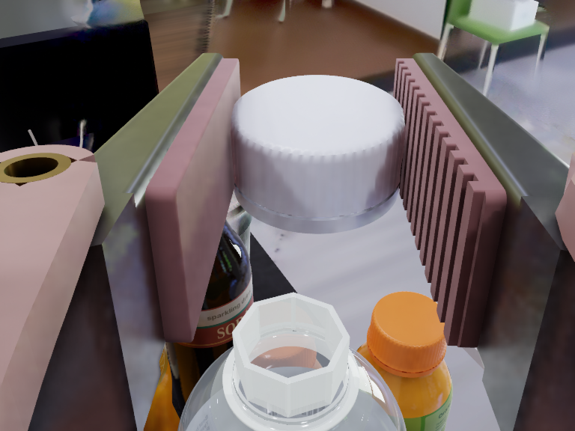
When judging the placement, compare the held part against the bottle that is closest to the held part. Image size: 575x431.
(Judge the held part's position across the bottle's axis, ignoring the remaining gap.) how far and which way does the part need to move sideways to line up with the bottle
4.6 mm left
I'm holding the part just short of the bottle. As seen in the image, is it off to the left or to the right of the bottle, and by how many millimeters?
To the right, 4.6 mm
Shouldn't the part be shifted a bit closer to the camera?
Yes
